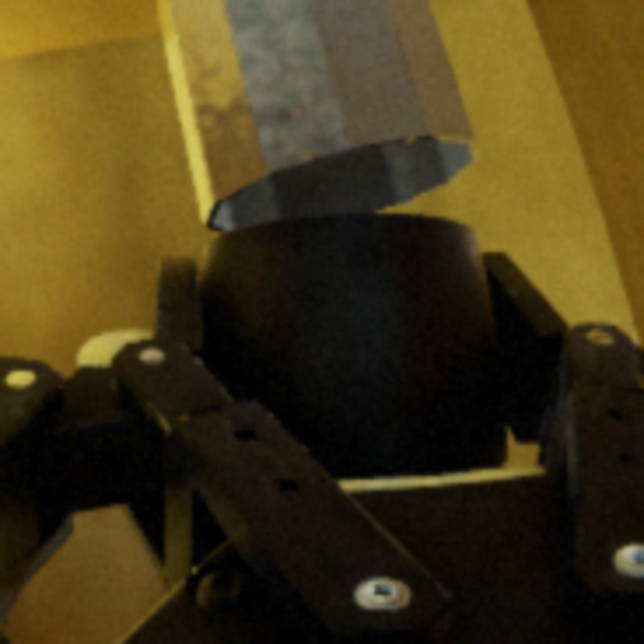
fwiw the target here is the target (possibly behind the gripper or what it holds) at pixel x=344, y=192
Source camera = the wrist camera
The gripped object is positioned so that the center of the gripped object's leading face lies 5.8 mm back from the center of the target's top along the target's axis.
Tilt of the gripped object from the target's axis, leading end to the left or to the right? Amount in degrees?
right, 11 degrees
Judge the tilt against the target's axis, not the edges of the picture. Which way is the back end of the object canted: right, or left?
It's canted left.
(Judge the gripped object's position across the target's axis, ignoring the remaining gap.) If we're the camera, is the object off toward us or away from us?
away from us
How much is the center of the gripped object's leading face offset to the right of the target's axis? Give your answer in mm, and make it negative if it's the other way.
-2.9
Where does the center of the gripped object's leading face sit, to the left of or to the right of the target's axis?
left
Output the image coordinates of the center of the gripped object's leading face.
(340, 242)
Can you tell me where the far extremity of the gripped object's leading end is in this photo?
(347, 264)
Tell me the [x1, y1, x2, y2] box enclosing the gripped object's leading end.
[204, 211, 476, 266]
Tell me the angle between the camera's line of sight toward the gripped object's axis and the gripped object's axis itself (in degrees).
79 degrees
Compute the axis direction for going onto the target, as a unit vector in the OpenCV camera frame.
[-0.20, -0.92, 0.33]
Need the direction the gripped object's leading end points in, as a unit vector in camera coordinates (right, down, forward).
[-0.01, -0.95, 0.30]
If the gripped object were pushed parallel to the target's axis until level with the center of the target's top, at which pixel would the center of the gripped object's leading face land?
(333, 213)
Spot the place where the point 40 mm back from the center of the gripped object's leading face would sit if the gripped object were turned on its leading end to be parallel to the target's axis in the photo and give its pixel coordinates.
(391, 451)
